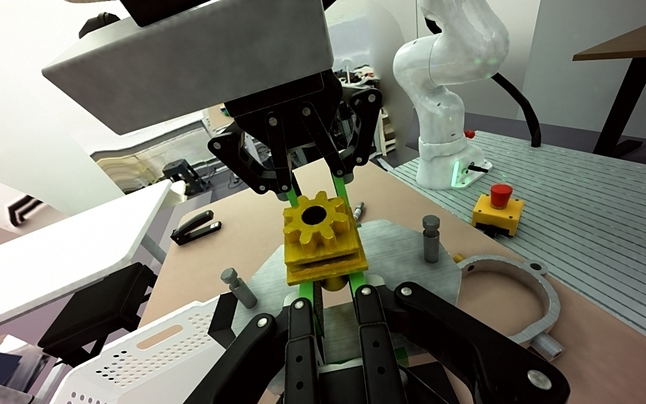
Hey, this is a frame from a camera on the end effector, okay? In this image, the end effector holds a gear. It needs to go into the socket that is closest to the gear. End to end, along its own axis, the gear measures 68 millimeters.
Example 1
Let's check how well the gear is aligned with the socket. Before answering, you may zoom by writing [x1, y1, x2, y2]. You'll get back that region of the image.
[260, 140, 480, 360]
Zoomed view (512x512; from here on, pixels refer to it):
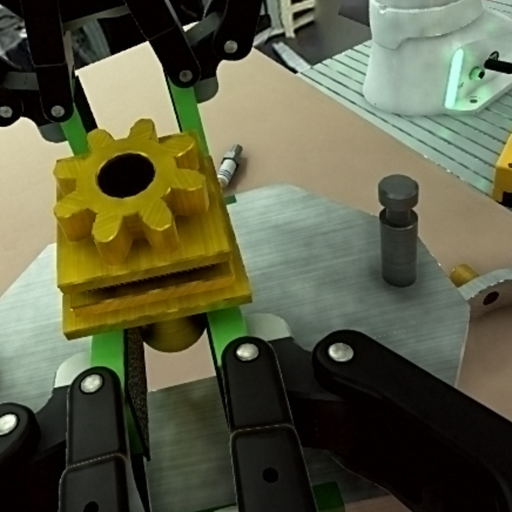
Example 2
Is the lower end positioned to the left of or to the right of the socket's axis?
left
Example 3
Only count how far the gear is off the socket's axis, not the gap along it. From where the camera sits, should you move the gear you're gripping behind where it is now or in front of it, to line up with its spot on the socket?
Behind
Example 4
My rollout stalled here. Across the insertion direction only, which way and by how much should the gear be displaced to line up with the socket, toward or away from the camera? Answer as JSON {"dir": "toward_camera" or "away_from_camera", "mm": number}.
{"dir": "away_from_camera", "mm": 3}
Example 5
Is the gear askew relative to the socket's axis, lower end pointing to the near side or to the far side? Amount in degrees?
far side, 12.2°
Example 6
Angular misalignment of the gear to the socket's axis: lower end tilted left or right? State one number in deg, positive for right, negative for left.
-2.0
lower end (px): (171, 317)
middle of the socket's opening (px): (182, 328)
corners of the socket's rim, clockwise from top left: (124, 297), (225, 271), (251, 366), (130, 395)
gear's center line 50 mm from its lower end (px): (141, 222)
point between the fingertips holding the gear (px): (165, 290)
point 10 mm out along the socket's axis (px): (174, 309)
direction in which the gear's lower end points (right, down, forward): [0.18, 0.68, 0.71]
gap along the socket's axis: 10 mm
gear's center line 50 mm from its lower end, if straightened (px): (123, 195)
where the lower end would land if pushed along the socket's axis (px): (179, 337)
